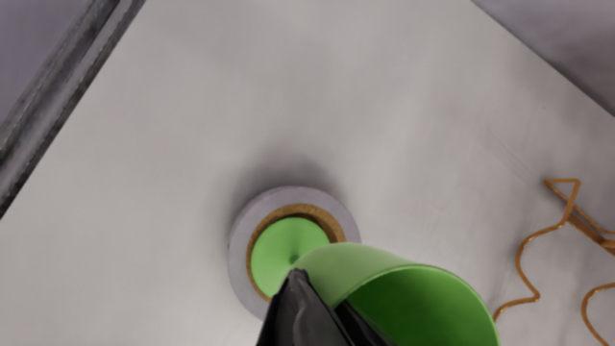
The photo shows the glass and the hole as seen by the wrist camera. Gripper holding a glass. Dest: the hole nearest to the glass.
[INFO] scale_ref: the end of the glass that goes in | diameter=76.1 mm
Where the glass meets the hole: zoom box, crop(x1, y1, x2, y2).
crop(210, 176, 380, 346)
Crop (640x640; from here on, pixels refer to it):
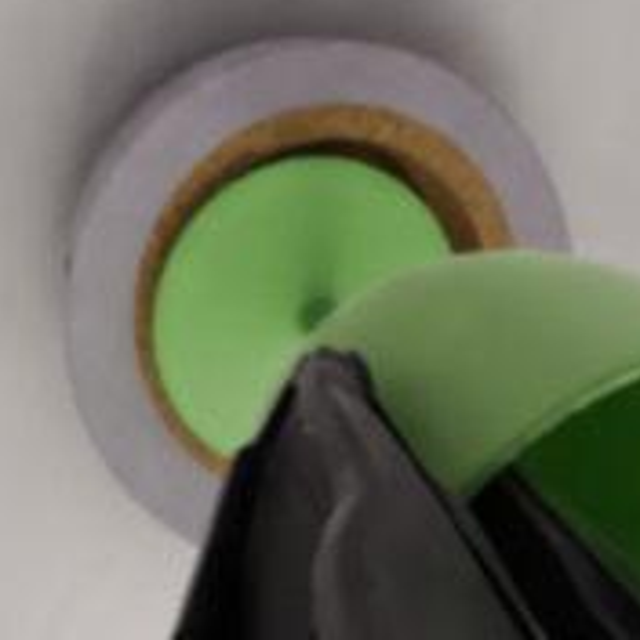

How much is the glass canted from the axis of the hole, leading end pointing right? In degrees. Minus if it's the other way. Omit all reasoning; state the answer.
-1

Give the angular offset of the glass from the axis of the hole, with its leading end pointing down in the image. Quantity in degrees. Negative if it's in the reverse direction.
0

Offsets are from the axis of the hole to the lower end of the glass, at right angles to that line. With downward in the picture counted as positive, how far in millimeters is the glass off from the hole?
+1.4 mm

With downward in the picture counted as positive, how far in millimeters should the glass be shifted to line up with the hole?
-1.4 mm

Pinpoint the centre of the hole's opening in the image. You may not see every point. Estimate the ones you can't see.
(336, 300)

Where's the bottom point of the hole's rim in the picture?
(336, 465)

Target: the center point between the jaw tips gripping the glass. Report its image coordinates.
(406, 364)

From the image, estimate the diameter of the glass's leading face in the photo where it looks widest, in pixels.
324

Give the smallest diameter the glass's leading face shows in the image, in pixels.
296

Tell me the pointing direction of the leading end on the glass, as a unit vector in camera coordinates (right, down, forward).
[-0.29, 0.04, 0.96]

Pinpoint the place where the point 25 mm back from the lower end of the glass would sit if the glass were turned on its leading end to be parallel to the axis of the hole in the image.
(336, 342)

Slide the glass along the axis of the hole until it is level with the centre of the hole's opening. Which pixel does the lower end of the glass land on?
(308, 308)
